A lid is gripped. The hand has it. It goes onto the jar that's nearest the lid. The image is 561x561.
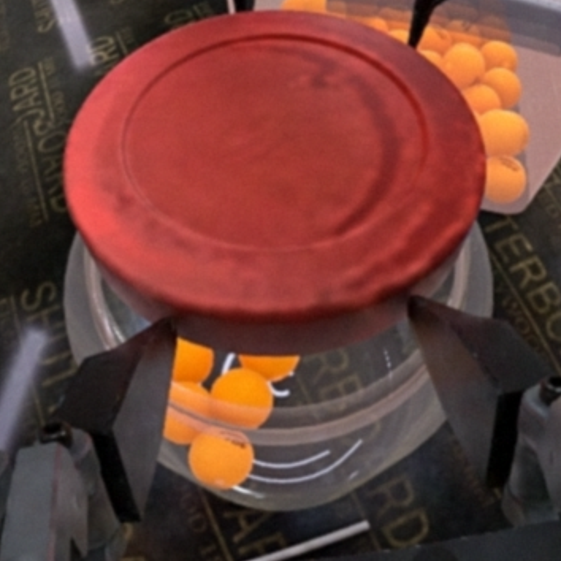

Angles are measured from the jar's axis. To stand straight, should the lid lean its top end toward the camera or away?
toward
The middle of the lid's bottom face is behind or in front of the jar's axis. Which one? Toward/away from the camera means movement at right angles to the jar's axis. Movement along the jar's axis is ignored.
behind
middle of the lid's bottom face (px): (274, 171)
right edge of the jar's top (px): (467, 220)
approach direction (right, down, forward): [0.02, 0.35, 0.94]
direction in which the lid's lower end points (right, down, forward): [0.02, 0.40, 0.92]
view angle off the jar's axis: 33 degrees
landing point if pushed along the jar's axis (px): (275, 202)
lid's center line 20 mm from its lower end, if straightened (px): (273, 130)
